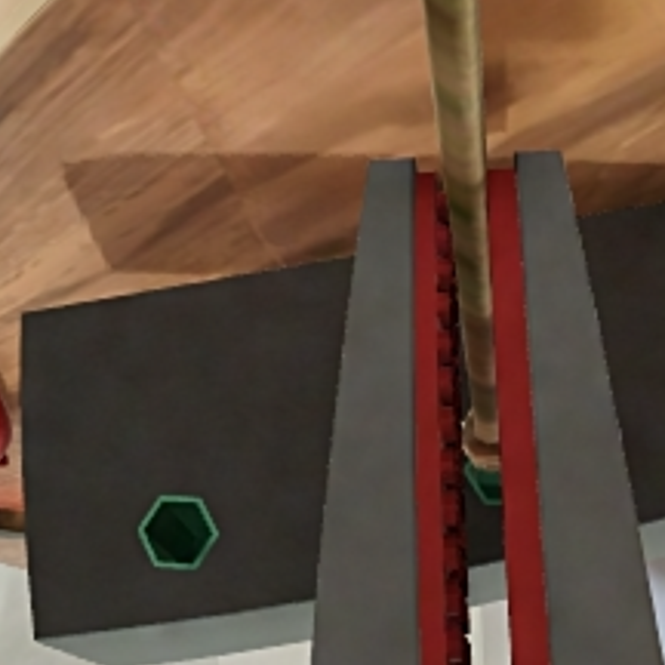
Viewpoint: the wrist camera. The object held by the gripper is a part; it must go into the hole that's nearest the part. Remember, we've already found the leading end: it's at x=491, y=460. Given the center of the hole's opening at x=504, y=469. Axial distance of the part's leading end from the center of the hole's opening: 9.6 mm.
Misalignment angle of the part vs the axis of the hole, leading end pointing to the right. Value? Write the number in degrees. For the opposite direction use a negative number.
+6
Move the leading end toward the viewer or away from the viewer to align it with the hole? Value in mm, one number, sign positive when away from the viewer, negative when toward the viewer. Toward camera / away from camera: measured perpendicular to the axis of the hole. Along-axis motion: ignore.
+2.2
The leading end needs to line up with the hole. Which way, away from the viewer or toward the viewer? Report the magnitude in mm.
2.2 mm away
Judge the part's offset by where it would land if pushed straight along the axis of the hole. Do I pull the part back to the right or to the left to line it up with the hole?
right
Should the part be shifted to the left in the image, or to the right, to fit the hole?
It should be shifted to the right.
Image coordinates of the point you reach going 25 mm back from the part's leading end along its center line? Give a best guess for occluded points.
x=486, y=408
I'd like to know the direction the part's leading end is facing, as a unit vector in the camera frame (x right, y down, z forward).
[0.02, 0.56, 0.83]
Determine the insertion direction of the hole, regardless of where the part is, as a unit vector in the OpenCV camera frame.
[-0.09, 0.55, 0.83]
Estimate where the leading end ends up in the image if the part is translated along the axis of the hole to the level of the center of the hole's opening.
x=487, y=476
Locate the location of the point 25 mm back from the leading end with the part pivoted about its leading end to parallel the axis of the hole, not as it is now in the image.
x=504, y=409
